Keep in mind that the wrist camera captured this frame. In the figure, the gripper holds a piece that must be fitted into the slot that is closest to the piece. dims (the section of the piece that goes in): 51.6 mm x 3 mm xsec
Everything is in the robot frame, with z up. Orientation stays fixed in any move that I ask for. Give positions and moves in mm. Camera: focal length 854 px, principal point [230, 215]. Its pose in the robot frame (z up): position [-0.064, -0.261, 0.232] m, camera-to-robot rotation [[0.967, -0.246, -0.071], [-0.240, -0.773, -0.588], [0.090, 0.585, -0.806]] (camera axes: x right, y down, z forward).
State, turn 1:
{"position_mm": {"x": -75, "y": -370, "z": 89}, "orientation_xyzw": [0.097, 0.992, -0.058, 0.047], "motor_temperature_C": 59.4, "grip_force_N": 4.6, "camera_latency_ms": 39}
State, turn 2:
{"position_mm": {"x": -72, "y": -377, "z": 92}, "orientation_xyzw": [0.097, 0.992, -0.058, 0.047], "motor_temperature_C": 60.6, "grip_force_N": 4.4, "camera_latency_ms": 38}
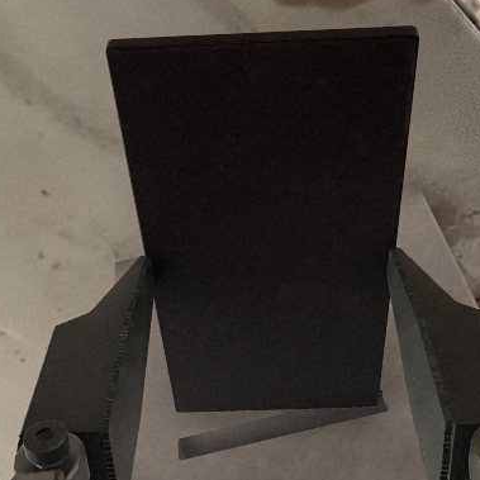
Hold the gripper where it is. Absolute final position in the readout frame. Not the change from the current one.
{"x": -72, "y": -377, "z": 92}
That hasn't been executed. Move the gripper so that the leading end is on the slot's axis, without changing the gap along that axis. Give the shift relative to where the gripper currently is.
{"x": 0, "y": 0, "z": 0}
